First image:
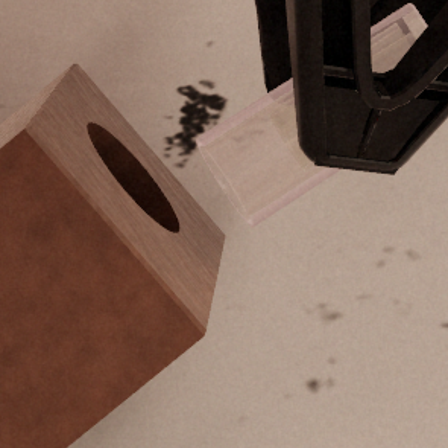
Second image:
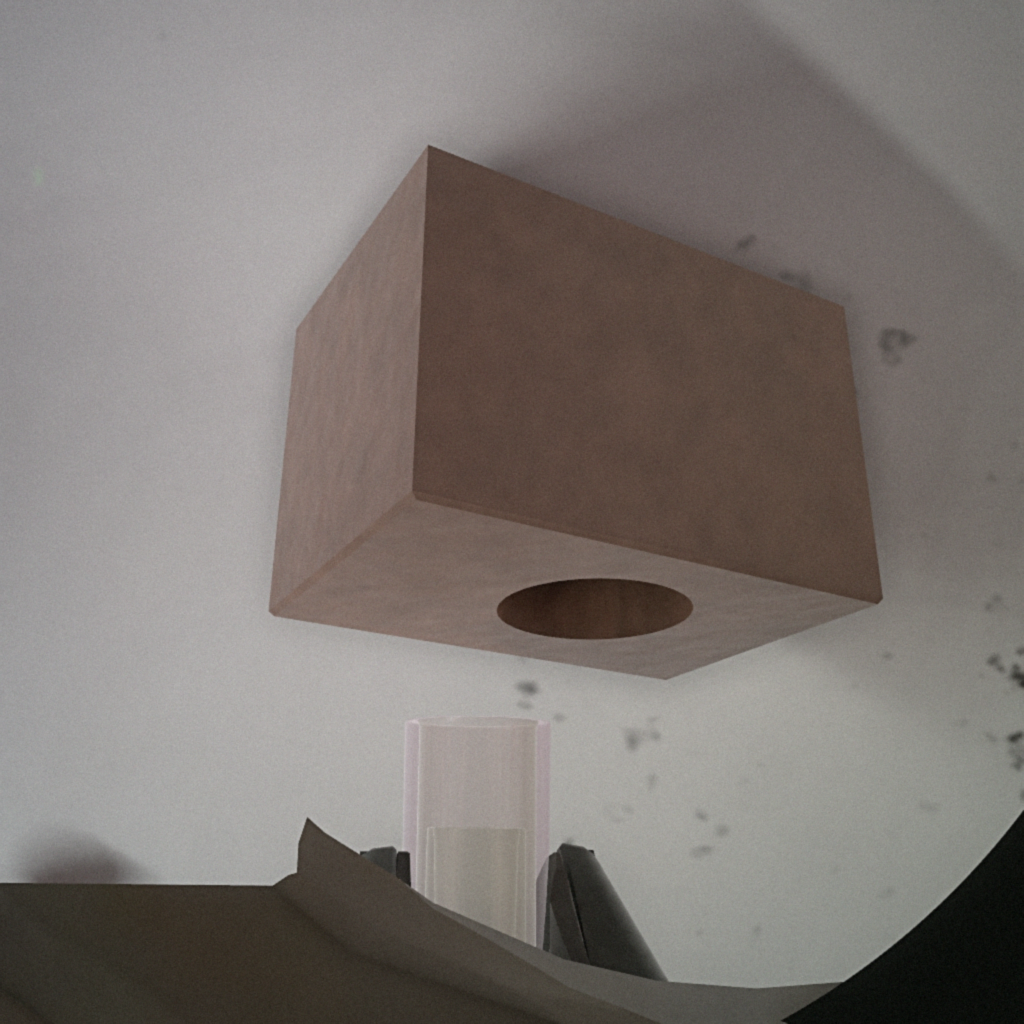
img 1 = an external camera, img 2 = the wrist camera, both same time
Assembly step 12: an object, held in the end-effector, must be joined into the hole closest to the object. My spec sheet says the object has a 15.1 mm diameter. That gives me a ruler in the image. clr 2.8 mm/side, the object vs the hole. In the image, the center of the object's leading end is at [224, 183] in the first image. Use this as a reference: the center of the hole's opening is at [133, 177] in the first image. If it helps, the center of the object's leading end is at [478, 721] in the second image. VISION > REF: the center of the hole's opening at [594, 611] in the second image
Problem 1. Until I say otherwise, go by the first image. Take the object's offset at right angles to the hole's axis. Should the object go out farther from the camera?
Yes
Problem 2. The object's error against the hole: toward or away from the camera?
Toward
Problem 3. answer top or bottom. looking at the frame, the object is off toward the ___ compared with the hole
bottom
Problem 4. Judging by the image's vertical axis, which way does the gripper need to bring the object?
Up
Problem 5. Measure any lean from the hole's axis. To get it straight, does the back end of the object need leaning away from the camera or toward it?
Toward the camera
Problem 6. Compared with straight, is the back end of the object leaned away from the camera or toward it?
Away from the camera
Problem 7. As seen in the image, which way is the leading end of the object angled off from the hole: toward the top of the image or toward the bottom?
top
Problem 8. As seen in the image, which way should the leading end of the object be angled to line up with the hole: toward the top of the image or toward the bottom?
bottom
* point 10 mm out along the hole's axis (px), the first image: [185, 134]
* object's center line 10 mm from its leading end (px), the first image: [282, 145]
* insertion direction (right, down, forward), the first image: [-0.77, 0.63, 0.08]
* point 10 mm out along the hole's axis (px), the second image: [596, 704]
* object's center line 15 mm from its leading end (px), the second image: [475, 873]
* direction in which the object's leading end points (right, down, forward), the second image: [0.01, -0.97, 0.26]
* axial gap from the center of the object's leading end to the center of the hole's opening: 11 mm
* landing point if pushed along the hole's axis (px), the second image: [480, 616]
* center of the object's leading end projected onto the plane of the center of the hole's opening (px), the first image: [163, 233]
